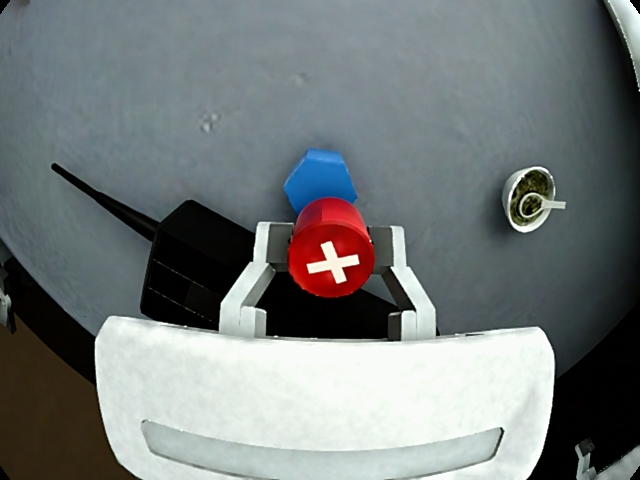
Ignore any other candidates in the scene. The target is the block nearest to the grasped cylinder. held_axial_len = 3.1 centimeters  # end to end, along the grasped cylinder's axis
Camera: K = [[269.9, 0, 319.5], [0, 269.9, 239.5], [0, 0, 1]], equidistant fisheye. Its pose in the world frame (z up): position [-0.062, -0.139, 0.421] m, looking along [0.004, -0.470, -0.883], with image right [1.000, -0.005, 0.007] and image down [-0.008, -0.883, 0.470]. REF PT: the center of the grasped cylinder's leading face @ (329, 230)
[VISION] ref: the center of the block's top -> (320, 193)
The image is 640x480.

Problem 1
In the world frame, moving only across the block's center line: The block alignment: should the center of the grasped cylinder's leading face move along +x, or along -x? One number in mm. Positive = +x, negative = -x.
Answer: -3.9
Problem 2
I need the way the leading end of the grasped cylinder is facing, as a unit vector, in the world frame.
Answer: [0.03, -0.07, -1.00]
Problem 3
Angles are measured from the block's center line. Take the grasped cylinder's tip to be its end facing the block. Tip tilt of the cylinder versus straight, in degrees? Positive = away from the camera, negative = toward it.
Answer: +4.2°
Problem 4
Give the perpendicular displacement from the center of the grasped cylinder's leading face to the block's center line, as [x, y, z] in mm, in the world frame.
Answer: [-3.9, 16.6, 0.0]
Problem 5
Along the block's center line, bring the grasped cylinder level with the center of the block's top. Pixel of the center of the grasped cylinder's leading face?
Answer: (329, 227)
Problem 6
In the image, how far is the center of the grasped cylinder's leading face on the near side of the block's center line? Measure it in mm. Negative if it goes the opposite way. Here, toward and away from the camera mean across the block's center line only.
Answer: -16.8
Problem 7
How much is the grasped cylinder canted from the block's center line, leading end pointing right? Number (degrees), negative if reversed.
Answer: 1.3
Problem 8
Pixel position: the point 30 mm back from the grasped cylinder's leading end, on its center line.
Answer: (331, 262)
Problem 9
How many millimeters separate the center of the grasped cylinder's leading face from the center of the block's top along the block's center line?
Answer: 2.9 mm
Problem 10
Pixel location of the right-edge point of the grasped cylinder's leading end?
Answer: (364, 228)
